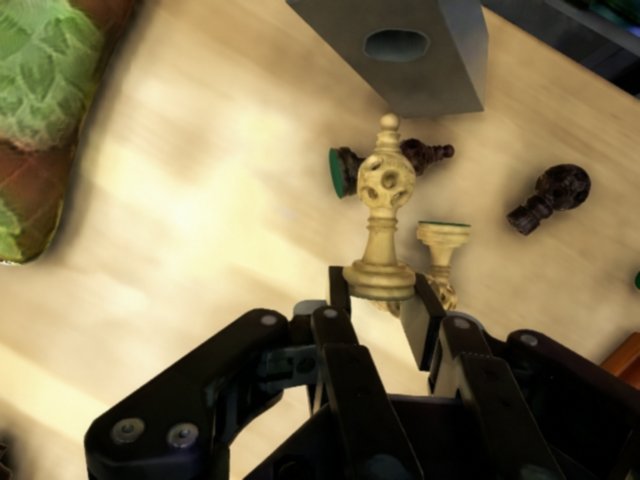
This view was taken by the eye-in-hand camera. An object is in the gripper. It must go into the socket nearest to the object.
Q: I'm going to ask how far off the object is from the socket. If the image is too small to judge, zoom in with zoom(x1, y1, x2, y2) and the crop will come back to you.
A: zoom(260, 0, 630, 370)
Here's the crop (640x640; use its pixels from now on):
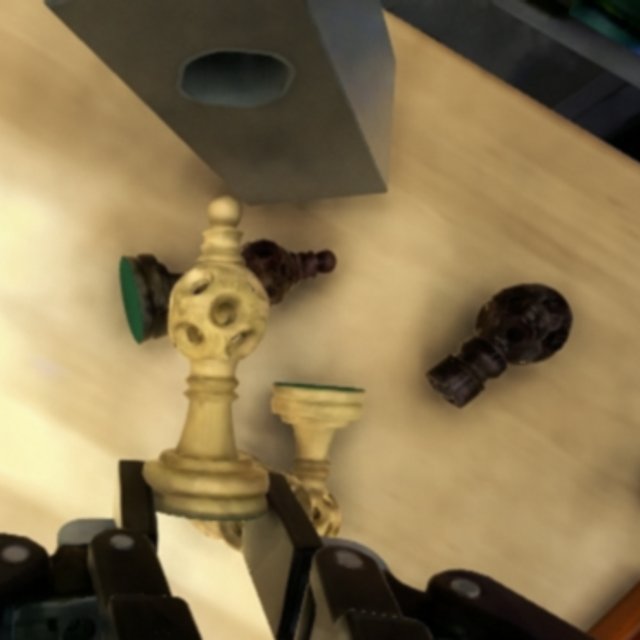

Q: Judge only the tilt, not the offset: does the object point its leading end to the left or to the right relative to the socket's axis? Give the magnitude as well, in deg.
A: 0°

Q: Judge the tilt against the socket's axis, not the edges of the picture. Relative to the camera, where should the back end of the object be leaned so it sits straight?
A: Toward the camera

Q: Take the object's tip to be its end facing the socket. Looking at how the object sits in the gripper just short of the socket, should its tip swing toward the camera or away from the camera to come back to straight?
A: Its tip should swing 5° away from the camera.
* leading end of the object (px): [226, 196]
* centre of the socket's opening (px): [234, 80]
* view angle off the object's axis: 76°
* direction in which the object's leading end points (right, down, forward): [0.06, -1.00, -0.07]
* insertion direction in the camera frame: [0.07, -1.00, 0.02]
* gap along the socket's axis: 25.5 mm
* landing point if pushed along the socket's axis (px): [233, 80]
